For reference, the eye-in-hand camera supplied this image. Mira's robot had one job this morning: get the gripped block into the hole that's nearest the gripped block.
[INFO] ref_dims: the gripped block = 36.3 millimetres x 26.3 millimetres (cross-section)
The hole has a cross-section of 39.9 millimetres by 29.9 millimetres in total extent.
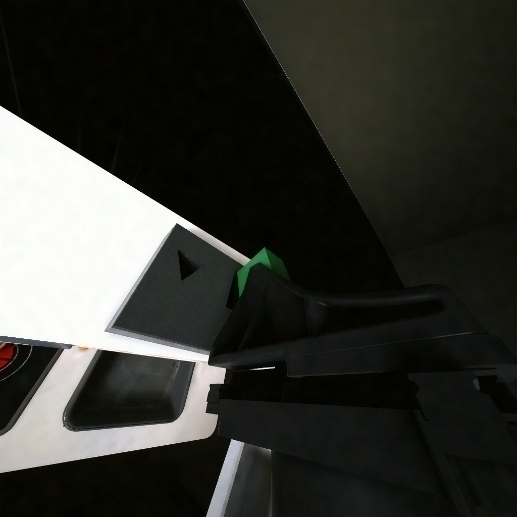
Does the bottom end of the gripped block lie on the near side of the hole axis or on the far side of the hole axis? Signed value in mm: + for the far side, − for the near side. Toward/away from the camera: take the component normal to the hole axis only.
+0.1
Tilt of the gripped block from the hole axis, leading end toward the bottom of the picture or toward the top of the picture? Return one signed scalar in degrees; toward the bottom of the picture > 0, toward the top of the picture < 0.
+19
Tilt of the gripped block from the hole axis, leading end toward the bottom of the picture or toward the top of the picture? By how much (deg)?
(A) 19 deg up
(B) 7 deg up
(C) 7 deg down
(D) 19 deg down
D
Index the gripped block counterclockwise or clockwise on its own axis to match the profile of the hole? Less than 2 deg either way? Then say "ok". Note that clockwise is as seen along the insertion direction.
ok
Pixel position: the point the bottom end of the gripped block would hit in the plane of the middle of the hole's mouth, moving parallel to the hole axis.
(242, 293)
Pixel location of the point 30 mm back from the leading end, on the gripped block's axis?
(271, 272)
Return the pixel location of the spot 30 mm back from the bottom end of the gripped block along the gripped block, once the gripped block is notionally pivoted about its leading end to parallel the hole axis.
(272, 283)
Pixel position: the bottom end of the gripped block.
(248, 291)
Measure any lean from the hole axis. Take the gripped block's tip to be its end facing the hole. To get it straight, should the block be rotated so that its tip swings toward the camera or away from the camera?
Away from the camera
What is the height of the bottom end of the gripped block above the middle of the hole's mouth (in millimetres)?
8.8 mm
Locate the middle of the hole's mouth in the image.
(242, 292)
